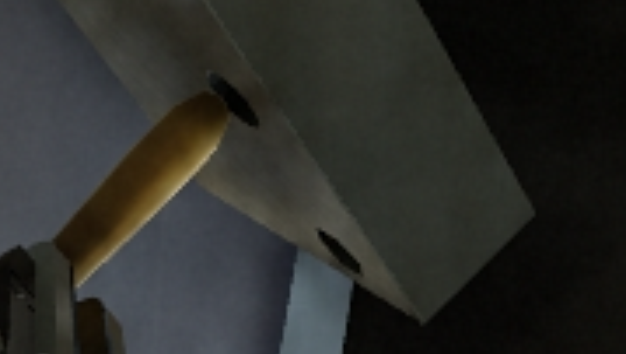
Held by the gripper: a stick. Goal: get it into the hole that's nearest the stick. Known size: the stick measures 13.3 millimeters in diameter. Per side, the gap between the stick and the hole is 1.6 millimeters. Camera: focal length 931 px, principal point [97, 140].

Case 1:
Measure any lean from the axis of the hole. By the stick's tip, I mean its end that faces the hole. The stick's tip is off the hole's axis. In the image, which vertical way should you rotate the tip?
Down
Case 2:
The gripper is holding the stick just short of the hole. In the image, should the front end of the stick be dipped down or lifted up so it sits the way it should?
down
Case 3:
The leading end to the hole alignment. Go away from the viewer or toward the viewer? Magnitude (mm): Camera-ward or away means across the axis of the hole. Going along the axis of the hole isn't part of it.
Unclear from this view: somewhere between 8.0 mm toward and 5.0 mm away. A closer look or another angle would help.
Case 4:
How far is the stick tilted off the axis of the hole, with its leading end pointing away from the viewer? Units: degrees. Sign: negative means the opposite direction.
12
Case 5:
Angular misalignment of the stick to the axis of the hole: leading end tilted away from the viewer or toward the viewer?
Away
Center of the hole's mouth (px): [232, 100]
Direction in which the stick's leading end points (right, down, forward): [0.67, -0.67, 0.33]
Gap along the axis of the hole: 2.1 mm
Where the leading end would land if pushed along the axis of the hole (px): [226, 94]
